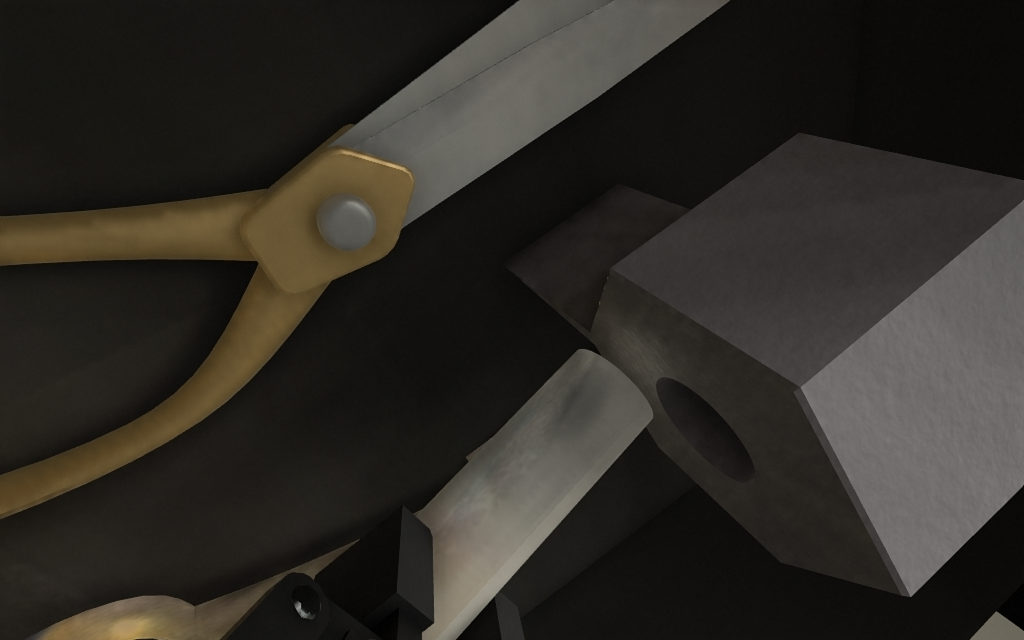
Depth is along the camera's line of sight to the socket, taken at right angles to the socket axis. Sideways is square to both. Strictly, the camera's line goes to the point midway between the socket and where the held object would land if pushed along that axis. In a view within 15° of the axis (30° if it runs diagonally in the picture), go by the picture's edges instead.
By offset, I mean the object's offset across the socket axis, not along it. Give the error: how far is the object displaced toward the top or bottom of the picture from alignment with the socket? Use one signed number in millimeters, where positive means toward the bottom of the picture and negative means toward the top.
-15.0 mm

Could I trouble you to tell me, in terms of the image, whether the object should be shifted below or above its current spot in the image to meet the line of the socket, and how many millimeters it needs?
Below, 15.0 mm

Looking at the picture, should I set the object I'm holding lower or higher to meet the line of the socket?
lower

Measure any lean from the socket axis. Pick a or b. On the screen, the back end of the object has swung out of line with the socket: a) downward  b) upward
a

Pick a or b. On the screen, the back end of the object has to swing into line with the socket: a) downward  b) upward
b

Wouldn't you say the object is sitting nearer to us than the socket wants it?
No

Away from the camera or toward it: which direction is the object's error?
Away from the camera.
